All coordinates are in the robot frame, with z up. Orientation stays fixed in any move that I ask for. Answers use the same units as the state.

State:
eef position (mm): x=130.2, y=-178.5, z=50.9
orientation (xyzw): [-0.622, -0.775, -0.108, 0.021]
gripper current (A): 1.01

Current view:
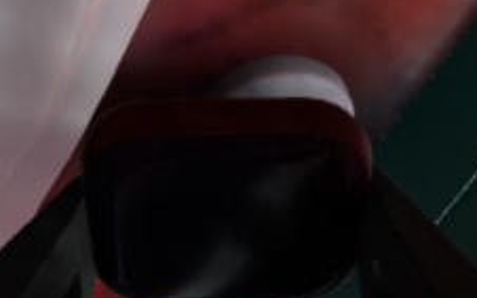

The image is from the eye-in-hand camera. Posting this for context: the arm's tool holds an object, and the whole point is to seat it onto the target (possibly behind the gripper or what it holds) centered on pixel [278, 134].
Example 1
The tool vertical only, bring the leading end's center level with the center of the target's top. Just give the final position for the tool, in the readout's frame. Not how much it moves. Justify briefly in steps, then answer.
Now at x=130.2, y=-178.5, z=50.9
Move by x=0.0, y=0.0, z=-12.2
x: 130.2 + 0.0 = 130.2
y: -178.5 + 0.0 = -178.5
z: 50.9 - 12.2 = 38.7
Answer: x=130.2, y=-178.5, z=38.7
